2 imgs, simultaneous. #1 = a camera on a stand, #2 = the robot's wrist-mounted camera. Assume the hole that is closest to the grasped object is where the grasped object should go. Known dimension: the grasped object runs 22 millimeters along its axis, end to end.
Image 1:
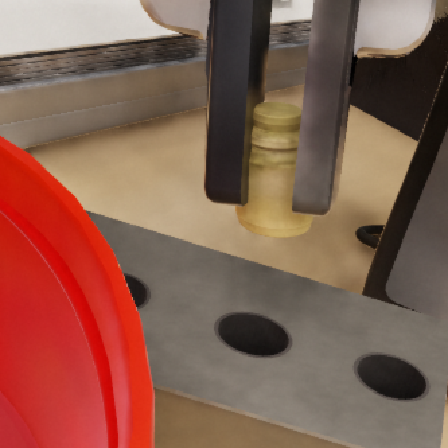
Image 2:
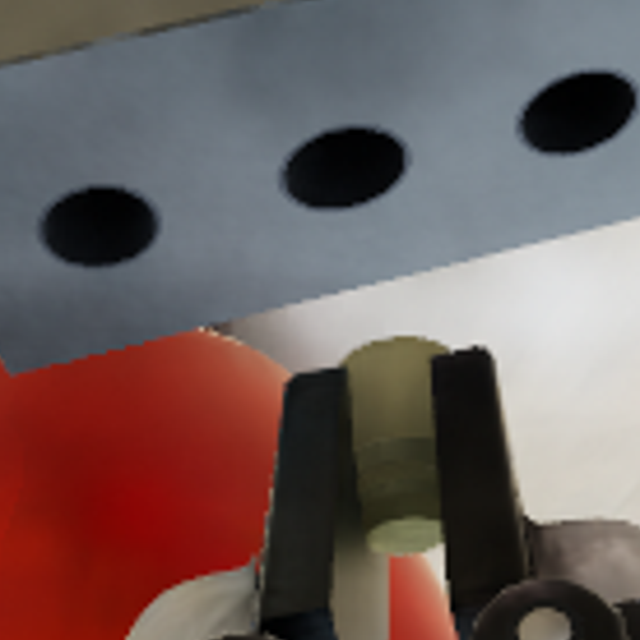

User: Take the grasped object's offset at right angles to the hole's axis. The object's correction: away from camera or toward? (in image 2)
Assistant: Toward the camera.
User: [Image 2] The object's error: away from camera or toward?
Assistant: Away from the camera.
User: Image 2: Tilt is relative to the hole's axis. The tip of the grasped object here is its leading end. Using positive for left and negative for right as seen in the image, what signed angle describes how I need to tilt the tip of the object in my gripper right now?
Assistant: 10.0°
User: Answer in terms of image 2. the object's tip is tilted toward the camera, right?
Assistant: no
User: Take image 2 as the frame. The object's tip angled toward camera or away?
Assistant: away
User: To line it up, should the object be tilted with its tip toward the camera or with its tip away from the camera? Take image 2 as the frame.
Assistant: Tilt it 2.7° with its tip toward the camera.
